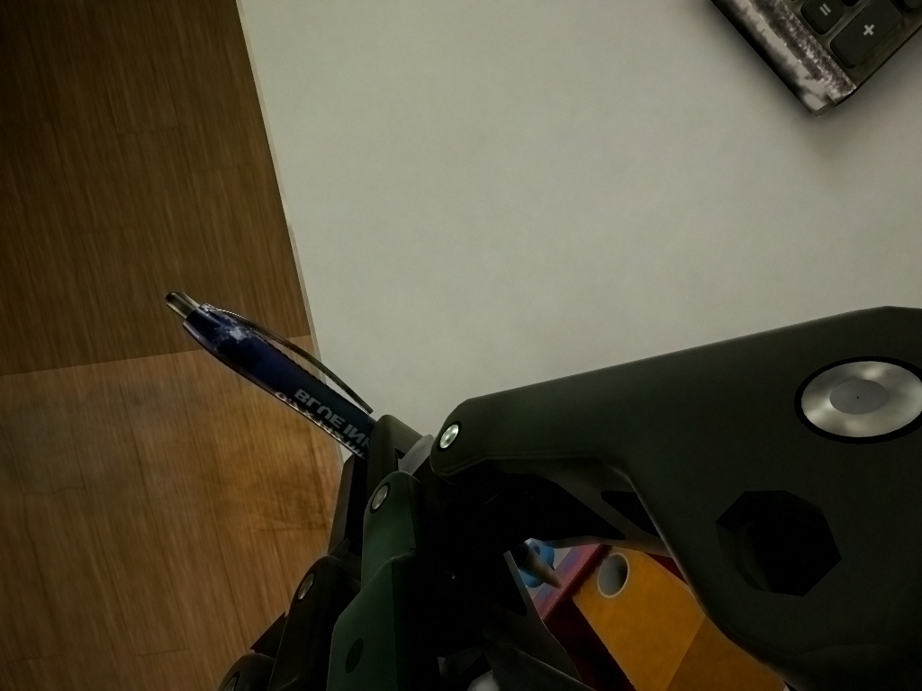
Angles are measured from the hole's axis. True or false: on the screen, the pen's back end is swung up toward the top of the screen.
True

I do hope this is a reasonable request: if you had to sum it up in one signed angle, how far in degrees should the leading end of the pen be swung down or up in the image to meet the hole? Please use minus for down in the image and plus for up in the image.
+3°

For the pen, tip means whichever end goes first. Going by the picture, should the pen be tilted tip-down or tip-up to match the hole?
tip-up

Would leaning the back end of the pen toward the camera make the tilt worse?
Yes

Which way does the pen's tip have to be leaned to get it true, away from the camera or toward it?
Toward

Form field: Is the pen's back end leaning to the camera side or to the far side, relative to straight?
The back end leans 8° to the camera side.

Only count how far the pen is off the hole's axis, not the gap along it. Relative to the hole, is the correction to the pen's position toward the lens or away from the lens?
Away from the lens

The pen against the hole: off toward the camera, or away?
toward the camera

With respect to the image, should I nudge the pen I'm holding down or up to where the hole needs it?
up

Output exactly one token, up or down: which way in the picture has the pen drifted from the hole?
down
